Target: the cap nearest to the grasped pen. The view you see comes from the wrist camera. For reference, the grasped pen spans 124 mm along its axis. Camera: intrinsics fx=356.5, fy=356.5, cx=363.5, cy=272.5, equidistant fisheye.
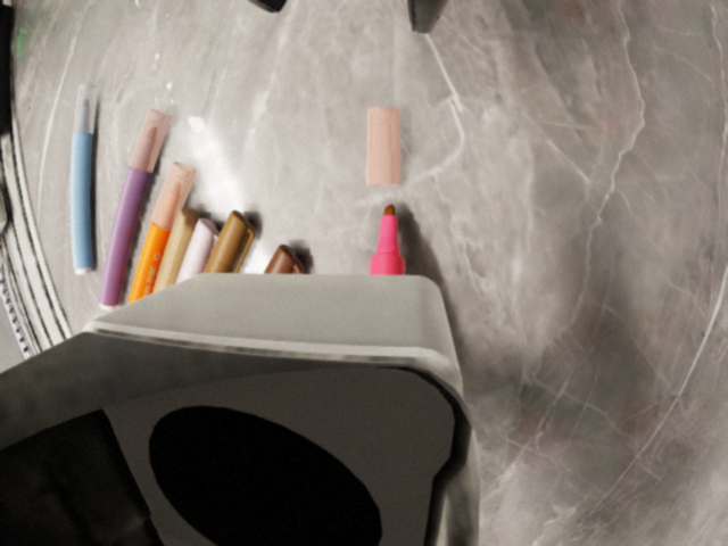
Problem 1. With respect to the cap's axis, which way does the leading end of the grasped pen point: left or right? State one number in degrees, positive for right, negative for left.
1.8
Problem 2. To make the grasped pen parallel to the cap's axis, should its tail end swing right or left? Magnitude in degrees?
right, 1.8 degrees
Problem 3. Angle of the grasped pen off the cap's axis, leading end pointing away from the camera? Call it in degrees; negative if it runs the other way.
28.1
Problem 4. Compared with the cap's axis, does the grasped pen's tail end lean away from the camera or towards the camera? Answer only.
towards
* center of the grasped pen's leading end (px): (390, 204)
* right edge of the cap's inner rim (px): (394, 185)
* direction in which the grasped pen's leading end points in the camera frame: [0.06, -0.96, 0.28]
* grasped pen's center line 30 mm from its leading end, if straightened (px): (389, 268)
